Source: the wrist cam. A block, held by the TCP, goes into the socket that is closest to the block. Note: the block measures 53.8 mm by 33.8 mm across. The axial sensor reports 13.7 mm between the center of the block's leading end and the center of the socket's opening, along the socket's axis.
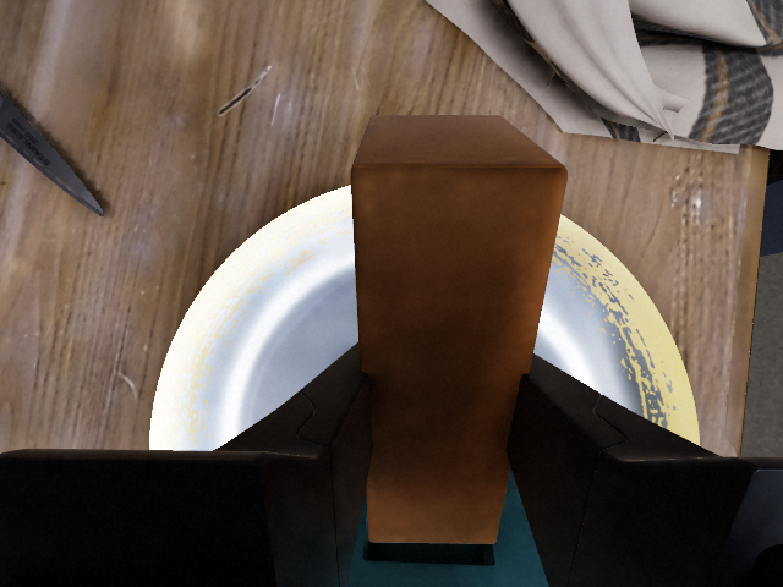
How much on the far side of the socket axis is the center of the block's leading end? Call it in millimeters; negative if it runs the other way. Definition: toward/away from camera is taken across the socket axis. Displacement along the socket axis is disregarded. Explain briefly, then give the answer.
Leading end at (426, 462), socket at (426, 476)
Gap along the axis ≈ 13.7 mm
Pushed straight in, it lands at (425, 490)
Its miss has a component of 13.6 px towards the camera
Scale that way ≈ 2.56 px/mm
Offset = 13.6 / 2.56 = 5.3 mm
Final answer: -5.3
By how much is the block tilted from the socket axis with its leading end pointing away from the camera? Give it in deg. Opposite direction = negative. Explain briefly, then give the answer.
Leading end at (426, 462)
50 mm back along its center line: (434, 332)
If it were straight, that would be at (435, 331)
The difference has a component of 0.8 px towards the camera
At about 2.18 px/mm, that's 0.8 / 2.18 = 0.4 mm
Its tail end leans asin(0.4 / 50) = 0° that way
Final answer: 0
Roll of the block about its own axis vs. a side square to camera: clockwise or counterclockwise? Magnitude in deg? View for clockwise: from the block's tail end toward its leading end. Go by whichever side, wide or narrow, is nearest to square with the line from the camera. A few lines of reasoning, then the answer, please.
Across its leading end, its midline runs from (373, 461) to (480, 462)
Square to the camera, that would run from (374, 457) to (481, 467)
So it's rolled about 6° counterclockwise
Final answer: Counterclockwise, 6°
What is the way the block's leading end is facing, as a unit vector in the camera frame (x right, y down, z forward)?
[0.00, 0.86, 0.50]
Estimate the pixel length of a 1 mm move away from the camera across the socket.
2.5
